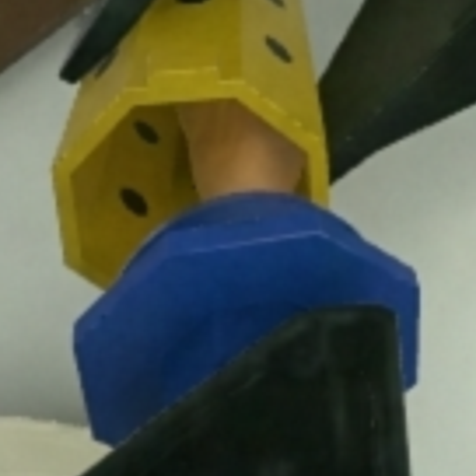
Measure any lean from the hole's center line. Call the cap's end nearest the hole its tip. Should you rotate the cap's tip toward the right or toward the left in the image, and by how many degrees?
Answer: Toward the right, 5.2°

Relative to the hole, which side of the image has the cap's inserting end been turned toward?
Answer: Left

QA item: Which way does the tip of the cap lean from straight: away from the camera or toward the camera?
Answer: The tip leans 9.7° toward the camera.

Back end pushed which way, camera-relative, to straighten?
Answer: Toward the camera.

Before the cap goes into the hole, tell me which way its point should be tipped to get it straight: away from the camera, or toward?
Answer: Away

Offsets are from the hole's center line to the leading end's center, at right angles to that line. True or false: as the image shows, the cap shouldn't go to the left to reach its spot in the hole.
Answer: False

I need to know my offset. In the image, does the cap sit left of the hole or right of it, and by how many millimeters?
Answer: Right of it, 8.4 mm

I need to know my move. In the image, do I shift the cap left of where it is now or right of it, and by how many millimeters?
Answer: Left of it, 8.4 mm

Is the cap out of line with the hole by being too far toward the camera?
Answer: Yes

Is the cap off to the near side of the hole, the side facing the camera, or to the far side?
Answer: near

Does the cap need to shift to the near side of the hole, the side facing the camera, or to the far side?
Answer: far
